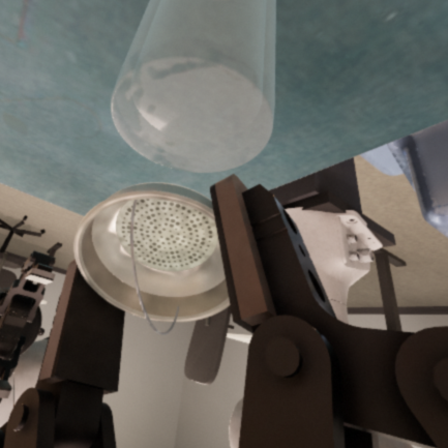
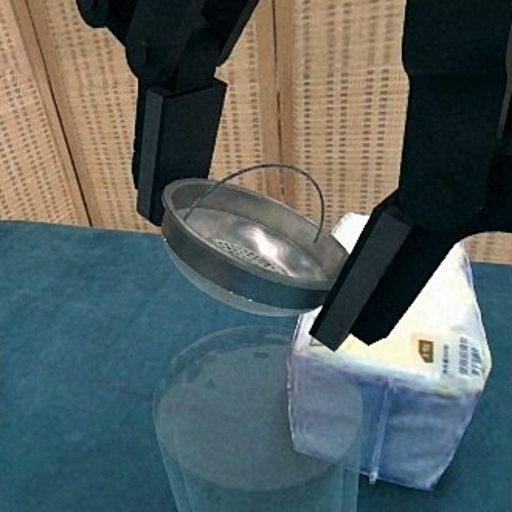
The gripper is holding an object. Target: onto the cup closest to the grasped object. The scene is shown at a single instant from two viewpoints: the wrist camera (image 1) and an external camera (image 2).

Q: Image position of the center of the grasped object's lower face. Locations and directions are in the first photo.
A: (165, 233)

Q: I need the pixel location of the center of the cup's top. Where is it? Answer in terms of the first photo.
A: (188, 128)

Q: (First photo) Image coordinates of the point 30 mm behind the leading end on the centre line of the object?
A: (147, 312)

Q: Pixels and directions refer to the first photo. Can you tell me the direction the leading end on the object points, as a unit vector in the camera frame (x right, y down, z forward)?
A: [0.14, -0.51, 0.85]

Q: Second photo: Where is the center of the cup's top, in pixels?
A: (252, 391)

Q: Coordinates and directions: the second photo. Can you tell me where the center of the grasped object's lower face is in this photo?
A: (237, 272)

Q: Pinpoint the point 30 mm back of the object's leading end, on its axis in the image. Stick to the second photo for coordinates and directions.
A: (285, 170)

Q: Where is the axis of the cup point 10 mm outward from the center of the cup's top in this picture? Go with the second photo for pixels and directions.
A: (250, 369)

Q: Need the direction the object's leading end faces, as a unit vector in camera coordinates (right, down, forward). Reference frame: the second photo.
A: [-0.33, 0.82, 0.47]

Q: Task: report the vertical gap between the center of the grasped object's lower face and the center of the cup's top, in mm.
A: 46.6 mm

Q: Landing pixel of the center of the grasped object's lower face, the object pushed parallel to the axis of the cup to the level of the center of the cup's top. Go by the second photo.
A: (251, 391)

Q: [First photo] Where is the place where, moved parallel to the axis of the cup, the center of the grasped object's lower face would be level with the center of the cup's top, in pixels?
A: (187, 128)

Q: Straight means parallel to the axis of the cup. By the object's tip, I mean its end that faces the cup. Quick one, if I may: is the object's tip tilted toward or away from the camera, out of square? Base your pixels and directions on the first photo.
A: Away

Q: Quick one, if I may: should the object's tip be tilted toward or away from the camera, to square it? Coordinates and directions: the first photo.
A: Toward

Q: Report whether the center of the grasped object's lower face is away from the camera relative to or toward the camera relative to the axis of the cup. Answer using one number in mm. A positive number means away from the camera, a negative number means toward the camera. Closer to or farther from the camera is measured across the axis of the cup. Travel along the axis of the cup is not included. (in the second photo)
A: 0.1
